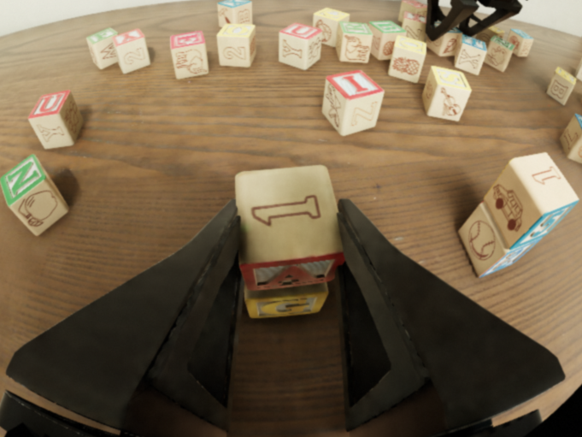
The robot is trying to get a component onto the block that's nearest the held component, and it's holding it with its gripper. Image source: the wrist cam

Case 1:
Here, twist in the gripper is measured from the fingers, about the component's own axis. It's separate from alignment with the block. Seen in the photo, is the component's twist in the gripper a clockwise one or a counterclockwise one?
It's a counterclockwise twist.
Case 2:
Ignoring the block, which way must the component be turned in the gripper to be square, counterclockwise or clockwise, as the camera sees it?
It must be turned clockwise in the gripper.
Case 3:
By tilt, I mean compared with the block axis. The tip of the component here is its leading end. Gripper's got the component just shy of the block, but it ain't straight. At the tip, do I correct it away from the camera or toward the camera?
Toward
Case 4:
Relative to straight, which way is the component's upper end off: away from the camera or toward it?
Its upper end is off toward the camera.
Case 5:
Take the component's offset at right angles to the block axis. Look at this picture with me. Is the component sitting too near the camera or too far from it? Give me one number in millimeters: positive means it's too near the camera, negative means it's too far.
-3 mm
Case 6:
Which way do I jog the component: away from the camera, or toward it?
toward
